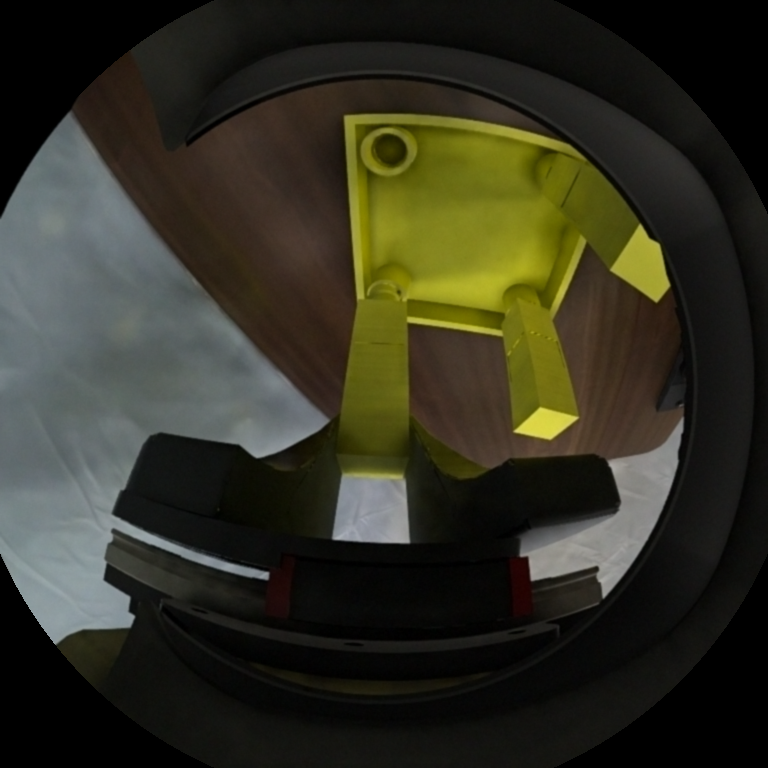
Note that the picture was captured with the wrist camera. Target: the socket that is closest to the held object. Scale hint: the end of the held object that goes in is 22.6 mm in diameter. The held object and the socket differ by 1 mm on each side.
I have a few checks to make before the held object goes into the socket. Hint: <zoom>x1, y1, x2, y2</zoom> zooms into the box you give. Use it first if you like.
<zoom>280, 190, 470, 380</zoom>
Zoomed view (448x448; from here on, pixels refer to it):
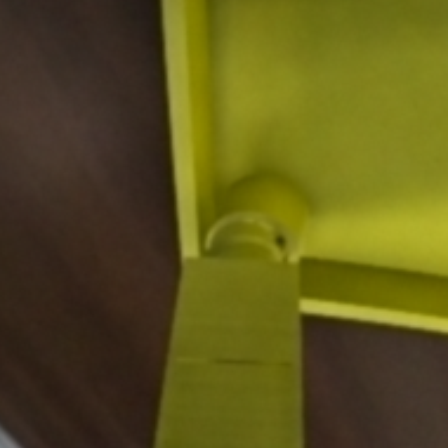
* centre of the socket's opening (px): (252, 250)
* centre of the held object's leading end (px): (243, 247)
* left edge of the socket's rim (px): (216, 240)
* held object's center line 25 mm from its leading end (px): (239, 301)
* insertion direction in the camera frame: [0.18, -0.79, 0.59]
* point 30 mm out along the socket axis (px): (235, 307)
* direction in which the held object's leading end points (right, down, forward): [0.04, -0.81, 0.58]
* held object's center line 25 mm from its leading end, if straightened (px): (226, 299)
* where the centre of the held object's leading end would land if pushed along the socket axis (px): (254, 212)
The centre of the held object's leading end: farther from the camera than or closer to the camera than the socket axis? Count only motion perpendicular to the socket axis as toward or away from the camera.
closer
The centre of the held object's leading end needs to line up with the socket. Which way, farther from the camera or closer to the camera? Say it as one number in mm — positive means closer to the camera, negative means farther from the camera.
-15.1
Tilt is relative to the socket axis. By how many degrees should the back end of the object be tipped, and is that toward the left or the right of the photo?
8.0°, toward the left.
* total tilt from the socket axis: 8.1°
